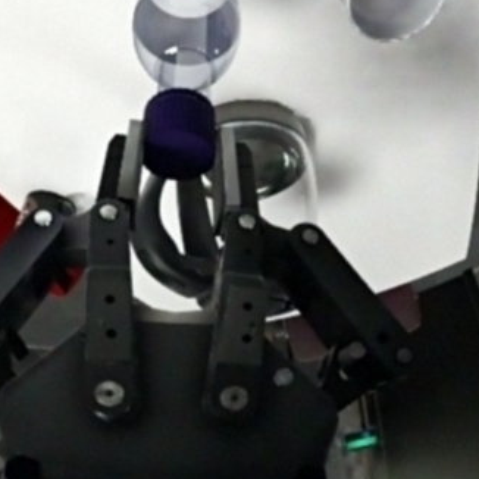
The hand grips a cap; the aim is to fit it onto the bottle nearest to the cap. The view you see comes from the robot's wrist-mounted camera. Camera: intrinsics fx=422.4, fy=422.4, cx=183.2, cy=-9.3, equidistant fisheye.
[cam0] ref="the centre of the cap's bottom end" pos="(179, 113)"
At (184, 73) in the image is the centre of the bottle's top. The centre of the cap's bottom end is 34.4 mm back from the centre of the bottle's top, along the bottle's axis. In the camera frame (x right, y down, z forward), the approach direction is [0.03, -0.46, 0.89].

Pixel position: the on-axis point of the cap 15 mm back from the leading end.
(178, 139)
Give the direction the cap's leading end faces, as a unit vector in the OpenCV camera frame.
[0.02, -0.45, 0.89]
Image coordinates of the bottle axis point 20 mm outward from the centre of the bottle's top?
(183, 100)
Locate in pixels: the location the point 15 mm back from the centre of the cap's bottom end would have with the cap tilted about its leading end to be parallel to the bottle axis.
(178, 139)
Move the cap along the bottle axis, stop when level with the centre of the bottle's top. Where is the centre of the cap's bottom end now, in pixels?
(182, 64)
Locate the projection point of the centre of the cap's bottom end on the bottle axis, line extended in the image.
(182, 123)
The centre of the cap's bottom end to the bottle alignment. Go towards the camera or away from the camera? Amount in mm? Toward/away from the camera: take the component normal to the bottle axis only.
5.6 mm away
